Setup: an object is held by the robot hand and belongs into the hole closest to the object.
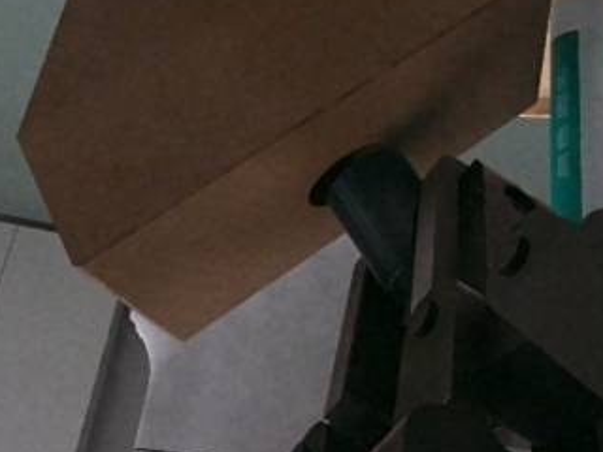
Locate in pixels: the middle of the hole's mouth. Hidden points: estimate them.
(350, 174)
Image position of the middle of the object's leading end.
(365, 178)
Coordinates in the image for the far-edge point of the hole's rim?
(359, 188)
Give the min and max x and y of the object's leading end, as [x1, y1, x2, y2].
[326, 146, 403, 209]
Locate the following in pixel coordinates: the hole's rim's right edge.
(389, 146)
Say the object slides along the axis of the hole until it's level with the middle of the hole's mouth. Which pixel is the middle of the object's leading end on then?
(360, 171)
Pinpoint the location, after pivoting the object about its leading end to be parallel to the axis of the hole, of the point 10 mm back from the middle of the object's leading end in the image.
(397, 224)
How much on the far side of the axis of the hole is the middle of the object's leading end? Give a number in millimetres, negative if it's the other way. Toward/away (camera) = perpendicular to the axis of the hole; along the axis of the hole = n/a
1.5
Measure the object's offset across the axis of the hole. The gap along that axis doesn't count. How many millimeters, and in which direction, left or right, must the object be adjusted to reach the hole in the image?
1.8 mm, left
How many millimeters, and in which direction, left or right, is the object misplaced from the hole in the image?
1.8 mm, right
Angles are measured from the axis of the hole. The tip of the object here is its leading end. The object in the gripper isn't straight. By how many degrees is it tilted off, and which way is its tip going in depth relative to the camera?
6°, tip away from the camera
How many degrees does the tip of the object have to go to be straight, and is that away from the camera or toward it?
6°, toward the camera
